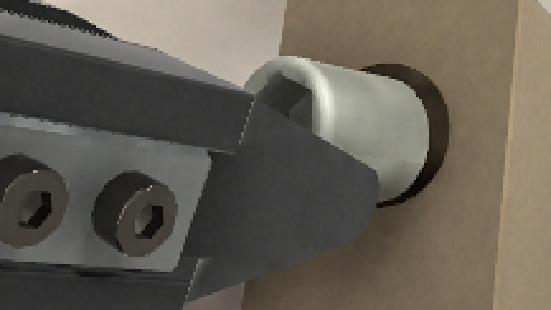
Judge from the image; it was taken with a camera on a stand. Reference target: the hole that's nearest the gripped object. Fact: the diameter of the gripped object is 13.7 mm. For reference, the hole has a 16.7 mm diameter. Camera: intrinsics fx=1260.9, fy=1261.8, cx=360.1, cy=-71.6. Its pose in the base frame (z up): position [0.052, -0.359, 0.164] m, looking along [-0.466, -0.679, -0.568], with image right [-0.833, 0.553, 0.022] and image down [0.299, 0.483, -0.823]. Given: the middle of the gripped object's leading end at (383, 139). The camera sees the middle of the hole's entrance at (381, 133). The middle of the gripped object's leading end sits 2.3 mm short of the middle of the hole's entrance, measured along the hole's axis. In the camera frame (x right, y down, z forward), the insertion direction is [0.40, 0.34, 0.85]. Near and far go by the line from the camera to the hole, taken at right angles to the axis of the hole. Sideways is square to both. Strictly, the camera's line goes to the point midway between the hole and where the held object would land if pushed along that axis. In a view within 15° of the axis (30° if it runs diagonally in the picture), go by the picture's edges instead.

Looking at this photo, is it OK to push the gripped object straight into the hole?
No. Swing the gripped object's rear end 11.2° toward the top of the picture and 11.4° nearer to the camera, pivoting on its leading end. Move the gripped object 0.17 cm further from the camera. Then slide it straight in.
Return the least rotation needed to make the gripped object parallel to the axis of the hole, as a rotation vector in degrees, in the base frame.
[-4, -14, 7]
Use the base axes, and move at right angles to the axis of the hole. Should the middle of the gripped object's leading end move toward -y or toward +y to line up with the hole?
-y
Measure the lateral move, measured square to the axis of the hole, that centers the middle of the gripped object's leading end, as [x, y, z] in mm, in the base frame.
[0.2, -1.7, 0.3]
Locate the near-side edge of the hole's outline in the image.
(441, 165)
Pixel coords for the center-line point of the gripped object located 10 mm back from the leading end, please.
(325, 130)
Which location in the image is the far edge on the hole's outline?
(324, 103)
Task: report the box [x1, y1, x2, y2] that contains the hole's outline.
[315, 62, 450, 208]
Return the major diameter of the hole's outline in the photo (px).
148
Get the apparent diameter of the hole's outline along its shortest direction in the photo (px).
132
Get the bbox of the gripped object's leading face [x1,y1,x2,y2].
[336, 78, 432, 202]
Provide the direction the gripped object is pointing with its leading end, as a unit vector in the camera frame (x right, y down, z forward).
[0.63, 0.23, 0.74]
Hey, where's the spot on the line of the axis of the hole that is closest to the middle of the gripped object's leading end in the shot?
(373, 129)
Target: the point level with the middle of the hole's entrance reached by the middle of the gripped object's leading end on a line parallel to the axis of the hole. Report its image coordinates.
(391, 143)
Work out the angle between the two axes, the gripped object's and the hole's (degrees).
15.9
